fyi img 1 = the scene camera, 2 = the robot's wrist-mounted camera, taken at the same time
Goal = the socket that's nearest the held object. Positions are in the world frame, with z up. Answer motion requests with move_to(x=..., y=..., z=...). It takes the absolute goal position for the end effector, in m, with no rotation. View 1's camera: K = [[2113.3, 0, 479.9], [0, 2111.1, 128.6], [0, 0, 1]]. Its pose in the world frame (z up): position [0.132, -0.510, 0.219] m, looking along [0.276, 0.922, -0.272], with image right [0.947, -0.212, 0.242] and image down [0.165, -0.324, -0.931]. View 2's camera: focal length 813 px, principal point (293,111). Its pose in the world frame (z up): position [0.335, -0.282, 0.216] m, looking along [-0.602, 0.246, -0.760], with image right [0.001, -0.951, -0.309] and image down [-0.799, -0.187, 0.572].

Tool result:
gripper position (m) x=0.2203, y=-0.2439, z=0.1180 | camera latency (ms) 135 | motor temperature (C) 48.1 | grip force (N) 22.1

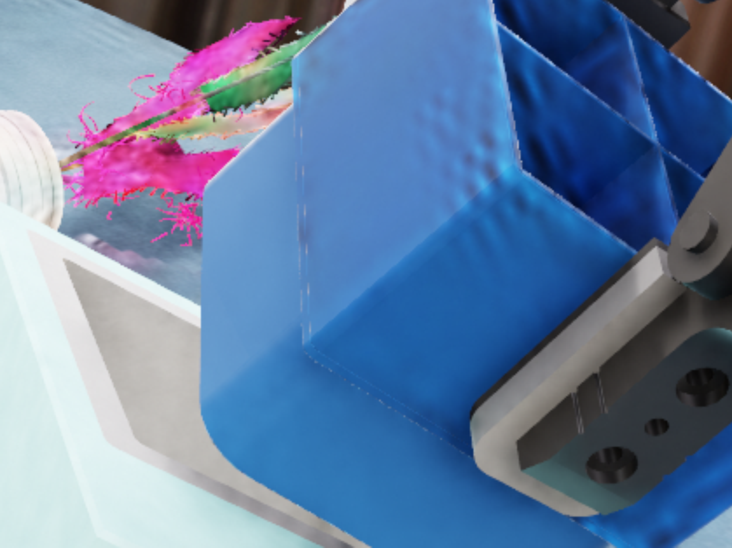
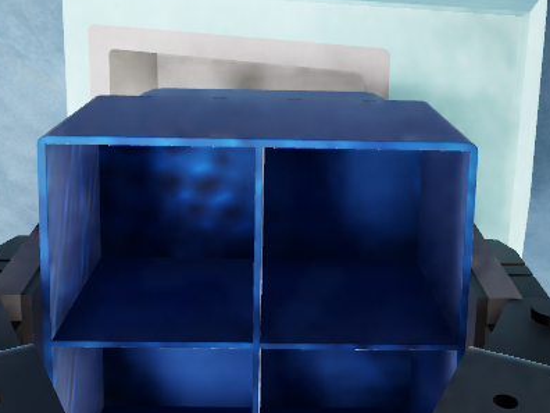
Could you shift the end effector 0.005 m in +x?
move_to(x=0.2253, y=-0.2439, z=0.1180)
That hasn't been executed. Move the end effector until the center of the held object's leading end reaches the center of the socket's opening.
move_to(x=0.2130, y=-0.2300, z=0.1036)
